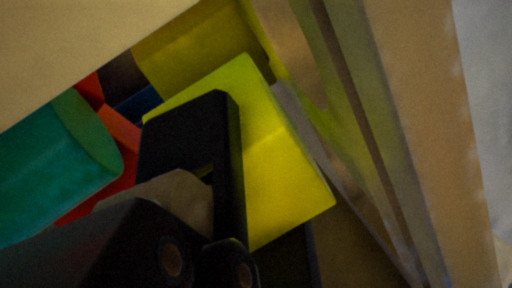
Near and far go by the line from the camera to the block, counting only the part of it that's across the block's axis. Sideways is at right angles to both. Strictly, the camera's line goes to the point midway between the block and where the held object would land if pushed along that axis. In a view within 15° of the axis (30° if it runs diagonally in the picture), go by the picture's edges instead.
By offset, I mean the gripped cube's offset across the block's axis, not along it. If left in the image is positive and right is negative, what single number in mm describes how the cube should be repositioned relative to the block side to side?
-4.1 mm

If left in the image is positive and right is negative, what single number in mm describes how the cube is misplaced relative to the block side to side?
+4.1 mm

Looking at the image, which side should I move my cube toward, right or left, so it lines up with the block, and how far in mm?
Right, 4.1 mm

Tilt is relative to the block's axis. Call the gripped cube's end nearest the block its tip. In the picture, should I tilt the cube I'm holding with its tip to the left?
Yes

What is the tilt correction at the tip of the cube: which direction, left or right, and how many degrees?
Left, 7°

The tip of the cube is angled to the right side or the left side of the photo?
It is angled to the right side.

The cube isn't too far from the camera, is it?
Yes, it is.

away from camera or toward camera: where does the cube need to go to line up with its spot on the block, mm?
toward camera, 5.6 mm

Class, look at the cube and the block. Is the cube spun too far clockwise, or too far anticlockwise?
anticlockwise
